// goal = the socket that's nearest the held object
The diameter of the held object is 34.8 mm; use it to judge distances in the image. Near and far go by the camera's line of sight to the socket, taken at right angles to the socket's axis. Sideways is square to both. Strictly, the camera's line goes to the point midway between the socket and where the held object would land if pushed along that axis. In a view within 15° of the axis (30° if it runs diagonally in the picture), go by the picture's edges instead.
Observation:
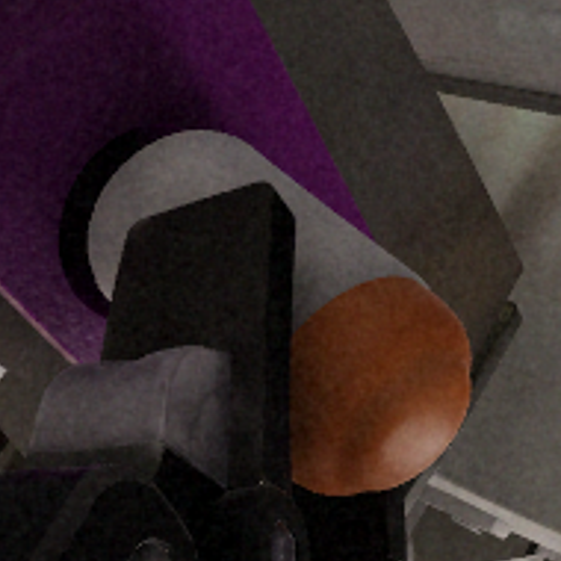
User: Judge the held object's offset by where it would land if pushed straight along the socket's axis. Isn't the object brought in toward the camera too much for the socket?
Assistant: No
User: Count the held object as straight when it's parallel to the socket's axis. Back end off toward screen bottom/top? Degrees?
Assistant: Toward screen bottom, 12°
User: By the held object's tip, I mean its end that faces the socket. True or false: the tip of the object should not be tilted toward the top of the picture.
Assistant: True
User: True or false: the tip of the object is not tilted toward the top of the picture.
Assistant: False
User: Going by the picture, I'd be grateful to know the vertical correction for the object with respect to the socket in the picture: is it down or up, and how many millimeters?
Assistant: Down, 2.8 mm
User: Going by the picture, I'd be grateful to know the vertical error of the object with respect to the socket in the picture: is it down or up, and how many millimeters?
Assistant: Up, 2.8 mm
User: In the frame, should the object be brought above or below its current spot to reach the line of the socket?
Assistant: Below
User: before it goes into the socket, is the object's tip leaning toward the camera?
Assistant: no
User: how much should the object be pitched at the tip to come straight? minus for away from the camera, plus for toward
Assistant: +2°
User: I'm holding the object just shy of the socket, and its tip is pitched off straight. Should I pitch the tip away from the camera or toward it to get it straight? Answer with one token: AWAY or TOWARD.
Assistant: TOWARD
